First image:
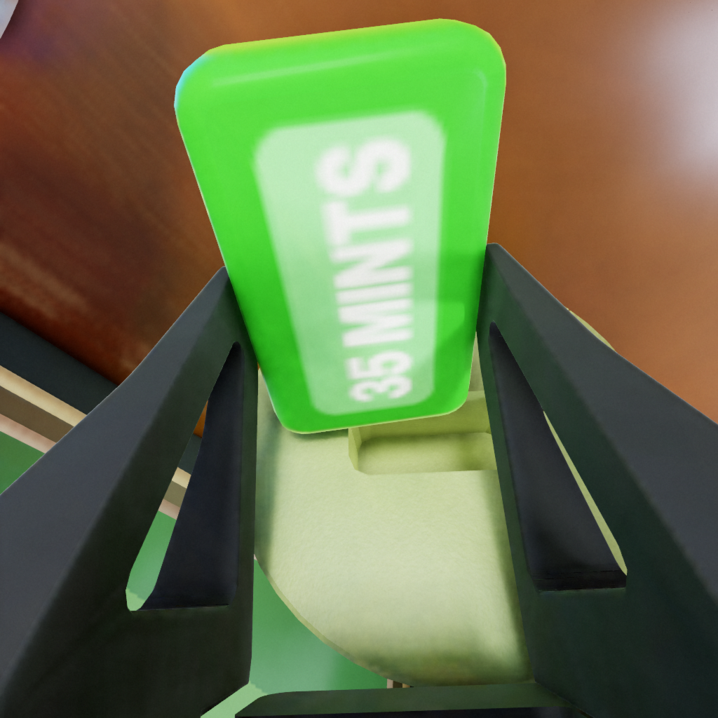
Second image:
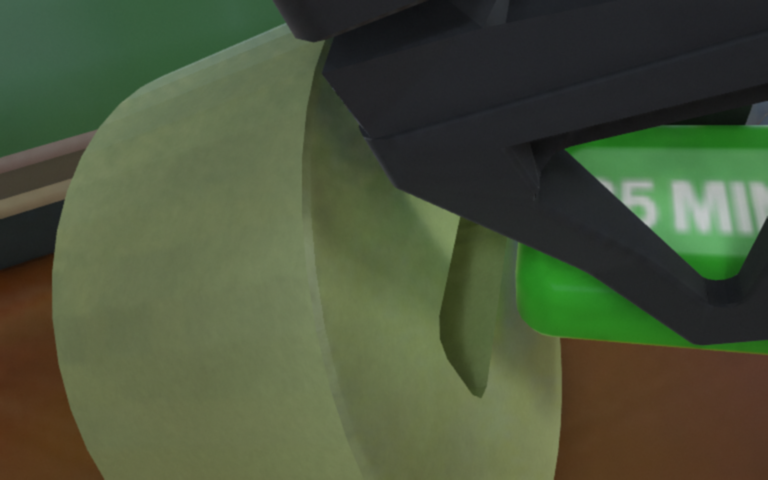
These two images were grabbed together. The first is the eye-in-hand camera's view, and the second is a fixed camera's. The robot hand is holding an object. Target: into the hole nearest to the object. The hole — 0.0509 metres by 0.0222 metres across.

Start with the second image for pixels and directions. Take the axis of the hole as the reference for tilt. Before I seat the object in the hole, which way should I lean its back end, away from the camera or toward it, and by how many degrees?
Toward the camera, by 14.0 degrees.
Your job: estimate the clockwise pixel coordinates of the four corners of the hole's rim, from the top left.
[474, 148], [509, 219], [483, 410], [434, 340]
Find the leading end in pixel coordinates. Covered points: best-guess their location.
[521, 224]
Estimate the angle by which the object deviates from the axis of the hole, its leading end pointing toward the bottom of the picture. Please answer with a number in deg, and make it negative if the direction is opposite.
-13.2
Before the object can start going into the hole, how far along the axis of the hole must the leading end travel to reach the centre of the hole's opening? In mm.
5 mm
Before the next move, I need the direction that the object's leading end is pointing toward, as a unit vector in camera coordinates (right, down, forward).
[-0.97, -0.05, 0.26]
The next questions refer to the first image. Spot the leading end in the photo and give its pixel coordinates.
[371, 403]
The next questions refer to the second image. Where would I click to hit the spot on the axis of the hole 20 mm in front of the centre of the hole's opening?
[578, 252]
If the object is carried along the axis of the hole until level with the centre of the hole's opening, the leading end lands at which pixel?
[500, 228]
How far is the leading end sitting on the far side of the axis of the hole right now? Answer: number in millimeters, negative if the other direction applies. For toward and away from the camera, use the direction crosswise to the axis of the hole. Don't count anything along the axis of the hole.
+18
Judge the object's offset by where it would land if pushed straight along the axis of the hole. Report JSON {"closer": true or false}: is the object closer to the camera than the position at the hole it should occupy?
{"closer": false}
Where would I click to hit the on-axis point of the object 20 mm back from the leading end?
[616, 227]
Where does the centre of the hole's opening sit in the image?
[478, 269]
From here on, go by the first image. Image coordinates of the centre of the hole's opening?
[442, 430]
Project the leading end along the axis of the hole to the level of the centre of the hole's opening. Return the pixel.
[372, 409]
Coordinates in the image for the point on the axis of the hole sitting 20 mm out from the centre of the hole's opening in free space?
[450, 401]
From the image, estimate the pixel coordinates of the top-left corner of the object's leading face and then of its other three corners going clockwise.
[293, 390], [441, 370], [458, 417], [292, 439]
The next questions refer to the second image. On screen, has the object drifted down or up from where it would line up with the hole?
Up
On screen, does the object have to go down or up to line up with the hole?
Down
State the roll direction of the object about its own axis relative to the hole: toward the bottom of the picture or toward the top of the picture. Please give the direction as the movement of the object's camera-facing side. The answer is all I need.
down
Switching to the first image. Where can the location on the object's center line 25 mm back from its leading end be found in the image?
[364, 331]
